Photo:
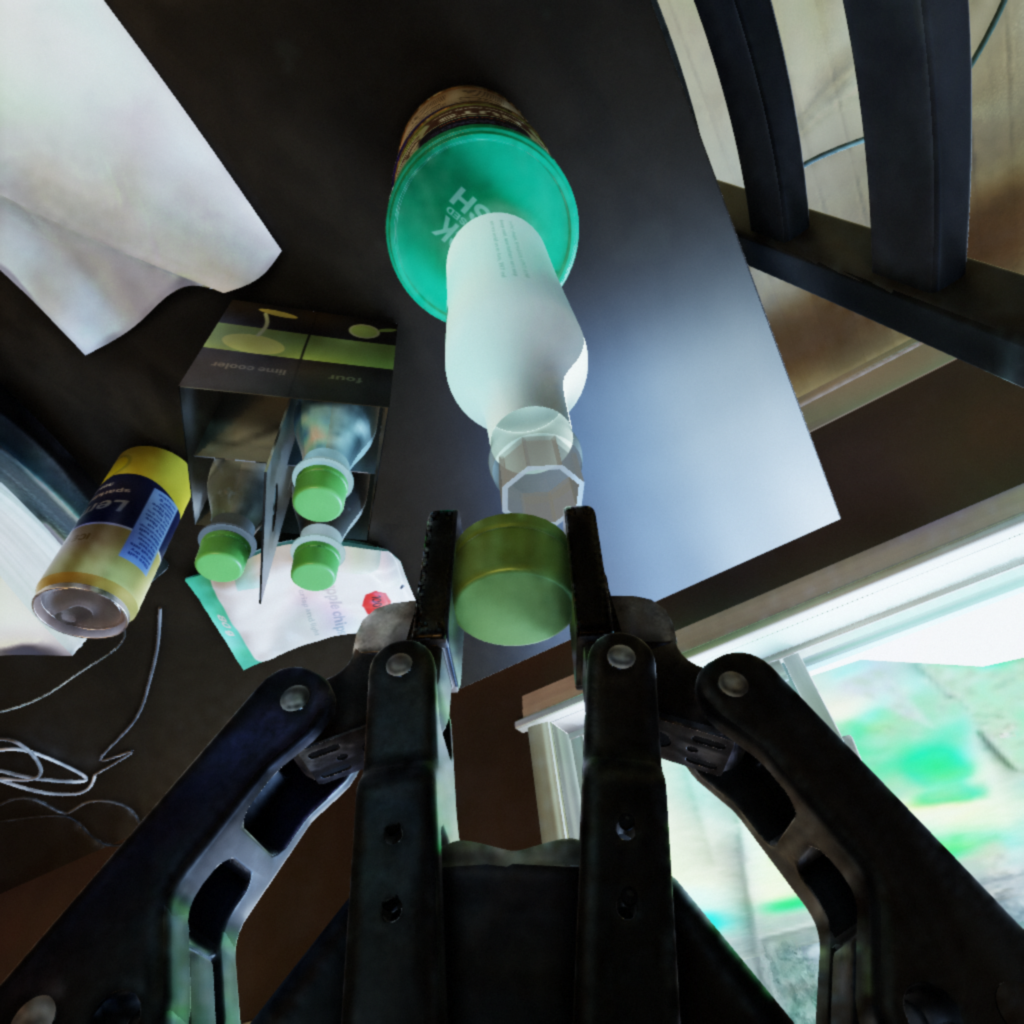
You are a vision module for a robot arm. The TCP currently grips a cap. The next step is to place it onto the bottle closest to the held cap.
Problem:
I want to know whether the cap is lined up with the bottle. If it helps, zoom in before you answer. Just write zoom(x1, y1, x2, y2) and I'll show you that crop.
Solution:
zoom(320, 380, 610, 670)
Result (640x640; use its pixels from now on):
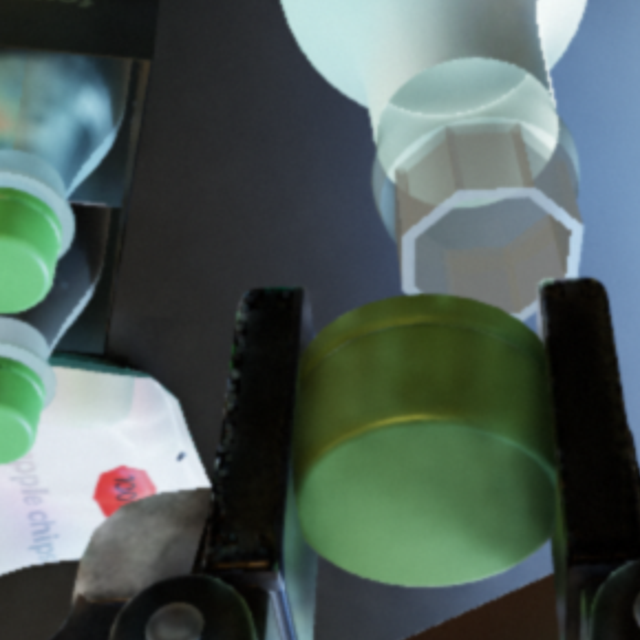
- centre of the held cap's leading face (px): (426, 388)
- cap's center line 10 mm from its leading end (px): (427, 461)
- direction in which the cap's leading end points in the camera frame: [-0.01, -0.68, 0.73]
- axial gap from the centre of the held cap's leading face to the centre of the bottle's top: 19.3 mm
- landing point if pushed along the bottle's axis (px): (410, 266)

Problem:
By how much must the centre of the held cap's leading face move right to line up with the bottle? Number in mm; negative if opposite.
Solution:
9.4
